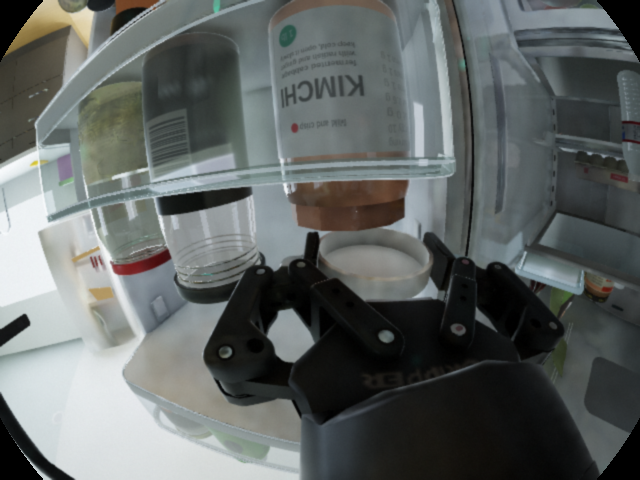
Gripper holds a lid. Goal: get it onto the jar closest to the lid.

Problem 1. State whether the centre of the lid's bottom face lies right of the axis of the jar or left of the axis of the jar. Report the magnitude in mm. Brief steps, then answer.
Leading end at [374, 247], jar at [348, 213]
Gap along the axis ≈ 21.5 mm
Pushed straight on, it lands at [374, 213]
Its miss has a component of 25.5 px right
Scale that way ≈ 1.68 px/mm
Offset = 25.5 / 1.68 = 15.2 mm
Answer: 15.2 mm right
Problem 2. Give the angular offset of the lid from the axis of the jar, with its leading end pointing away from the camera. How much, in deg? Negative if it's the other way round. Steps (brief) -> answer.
Leading end at [374, 247]
10 mm back along its center line: [373, 261]
If it were straight, that would be at [374, 262]
The difference has a component of 0.5 px away from the camera
At about 0.68 px/mm, that's 0.5 / 0.68 = 0.7 mm
Its back end leans asin(0.7 / 10) = 4° that way, so its leading end points toward the camera
Answer: -4
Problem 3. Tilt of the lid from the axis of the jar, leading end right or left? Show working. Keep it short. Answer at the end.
Leading end at [374, 247]
10 mm back along its center line: [373, 261]
If it were straight, that would be at [374, 262]
The difference has a component of 1.5 px left
At about 1.57 px/mm, that's 1.5 / 1.57 = 1.0 mm
Its back end leans asin(1.0 / 10) = 6° that way, so its leading end points right
Answer: right
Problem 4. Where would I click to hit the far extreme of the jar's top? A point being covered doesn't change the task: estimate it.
[350, 202]
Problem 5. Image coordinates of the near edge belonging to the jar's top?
[345, 231]
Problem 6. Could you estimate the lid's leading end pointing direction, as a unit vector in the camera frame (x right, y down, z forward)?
[0.00, -0.91, -0.41]
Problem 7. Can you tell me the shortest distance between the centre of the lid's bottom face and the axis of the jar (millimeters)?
15.2
